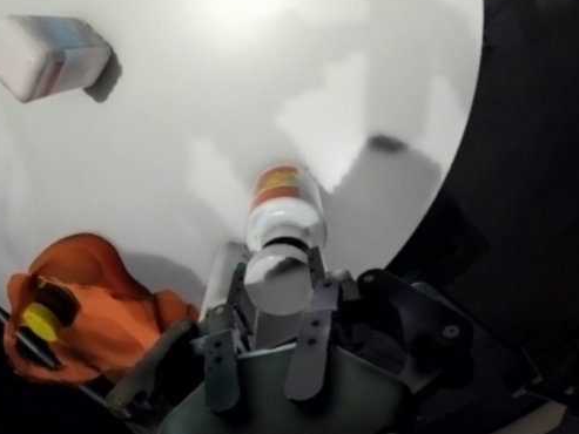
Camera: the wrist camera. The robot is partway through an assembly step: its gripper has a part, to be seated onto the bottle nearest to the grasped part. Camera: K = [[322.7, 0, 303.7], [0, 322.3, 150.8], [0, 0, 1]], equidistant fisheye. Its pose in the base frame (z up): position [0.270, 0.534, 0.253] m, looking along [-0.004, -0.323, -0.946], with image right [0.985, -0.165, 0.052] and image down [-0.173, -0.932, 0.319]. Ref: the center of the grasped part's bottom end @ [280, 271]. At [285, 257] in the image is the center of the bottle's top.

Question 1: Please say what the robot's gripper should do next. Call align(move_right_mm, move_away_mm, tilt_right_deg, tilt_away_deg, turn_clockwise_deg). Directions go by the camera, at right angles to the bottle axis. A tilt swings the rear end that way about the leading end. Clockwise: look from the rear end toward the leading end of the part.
align(3.0, 0.3, 0, 9, 0)
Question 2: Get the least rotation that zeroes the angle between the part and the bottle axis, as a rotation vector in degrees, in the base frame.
[8, -2, 0]
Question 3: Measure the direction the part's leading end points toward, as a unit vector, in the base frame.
[-0.03, -0.14, -0.99]
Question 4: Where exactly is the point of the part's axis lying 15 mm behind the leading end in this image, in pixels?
[280, 286]
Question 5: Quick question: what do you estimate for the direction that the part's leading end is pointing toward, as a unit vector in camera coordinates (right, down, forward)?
[-0.06, -0.18, 0.98]
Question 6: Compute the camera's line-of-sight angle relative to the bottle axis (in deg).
38°
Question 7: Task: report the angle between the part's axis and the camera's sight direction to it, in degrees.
32°
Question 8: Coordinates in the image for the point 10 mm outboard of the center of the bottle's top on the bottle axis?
[286, 268]
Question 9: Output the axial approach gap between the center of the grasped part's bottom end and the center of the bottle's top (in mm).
14 mm
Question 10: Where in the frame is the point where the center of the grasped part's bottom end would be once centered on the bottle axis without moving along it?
[286, 272]
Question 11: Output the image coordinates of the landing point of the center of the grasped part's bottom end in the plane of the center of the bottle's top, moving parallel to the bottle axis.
[281, 257]
